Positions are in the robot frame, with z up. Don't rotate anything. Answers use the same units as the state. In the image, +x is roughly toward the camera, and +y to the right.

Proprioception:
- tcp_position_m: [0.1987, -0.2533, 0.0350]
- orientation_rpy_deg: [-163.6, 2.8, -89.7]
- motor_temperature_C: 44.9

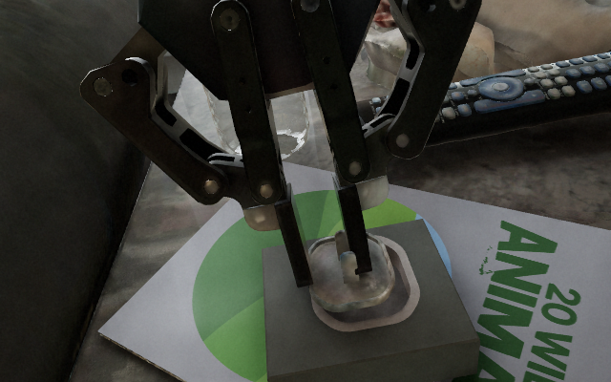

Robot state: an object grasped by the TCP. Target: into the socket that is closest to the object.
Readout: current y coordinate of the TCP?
-0.2533 m
